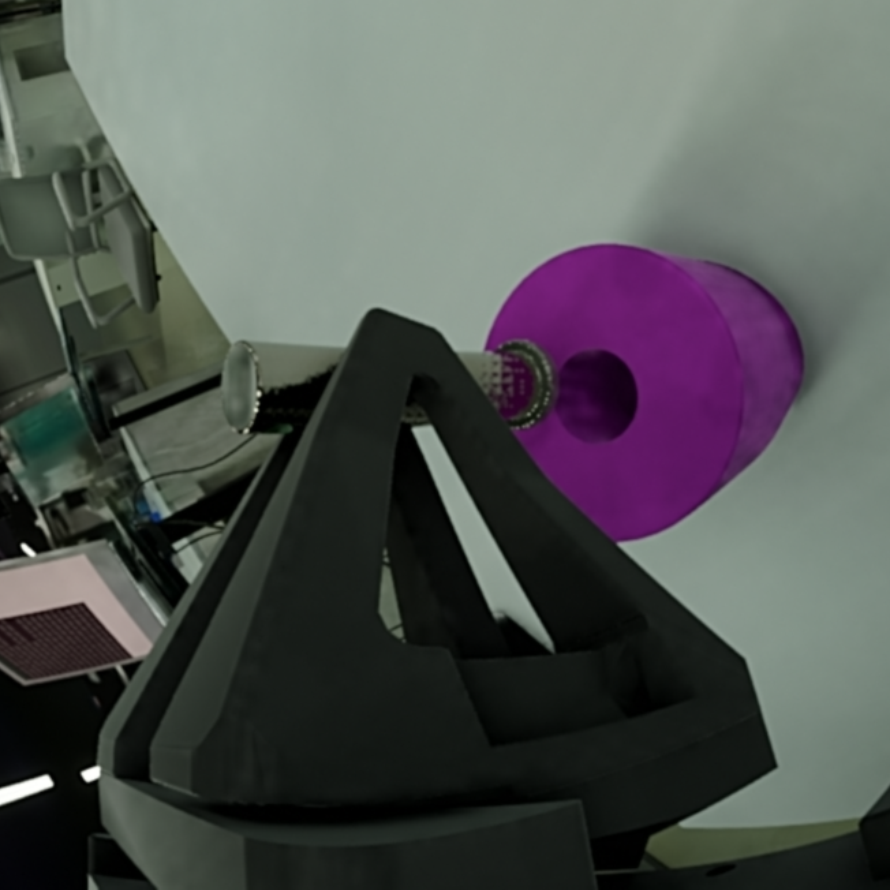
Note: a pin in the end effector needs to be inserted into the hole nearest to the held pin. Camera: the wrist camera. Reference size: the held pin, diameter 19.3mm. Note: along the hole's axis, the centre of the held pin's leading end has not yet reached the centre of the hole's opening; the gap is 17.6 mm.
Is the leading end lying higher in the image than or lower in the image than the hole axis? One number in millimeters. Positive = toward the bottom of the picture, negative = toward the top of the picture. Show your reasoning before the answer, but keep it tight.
Leading end at (524, 384), hole at (594, 396)
Gap along the axis ≈ 17.6 mm
Pushed straight in, it lands at (567, 378)
Its miss has a component of 22.5 px toward the top of the picture
Scale that way ≈ 4.2 px/mm
Offset = 22.5 / 4.2 = 5.4 mm
Answer: -5.4
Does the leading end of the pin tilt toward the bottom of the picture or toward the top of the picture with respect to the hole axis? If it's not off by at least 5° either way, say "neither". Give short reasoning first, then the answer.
Leading end at (524, 384)
50 mm back along its center line: (321, 389)
If it were straight, that would be at (331, 402)
The difference has a component of 14.6 px toward the top of the picture
At about 6.24 px/mm, that's 14.6 / 6.24 = 2.3 mm
Its rear end leans asin(2.3 / 50) = 3° that way, so its leading end points toward the bottom of the picture
Answer: neither
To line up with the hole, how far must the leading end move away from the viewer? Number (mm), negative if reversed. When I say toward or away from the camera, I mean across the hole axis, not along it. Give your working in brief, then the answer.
Leading end at (524, 384), hole at (594, 396)
Gap along the axis ≈ 17.6 mm
Pushed straight in, it lands at (567, 378)
Its miss has a component of 23.3 px away from the viewer
Scale that way ≈ 3.65 px/mm
Offset = 23.3 / 3.65 = 6.4 mm
Answer: -6.4
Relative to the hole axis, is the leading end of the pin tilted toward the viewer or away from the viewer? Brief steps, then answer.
If it were straight, the pin would be seen about 36° from end-on
It's seen about 40° from end-on
Its rear end leans 40 - 36 = 4° away from the viewer, so its leading end points toward the viewer
Answer: toward
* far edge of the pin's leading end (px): (491, 390)
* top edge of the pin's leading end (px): (519, 340)
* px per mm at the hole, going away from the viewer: 3.7
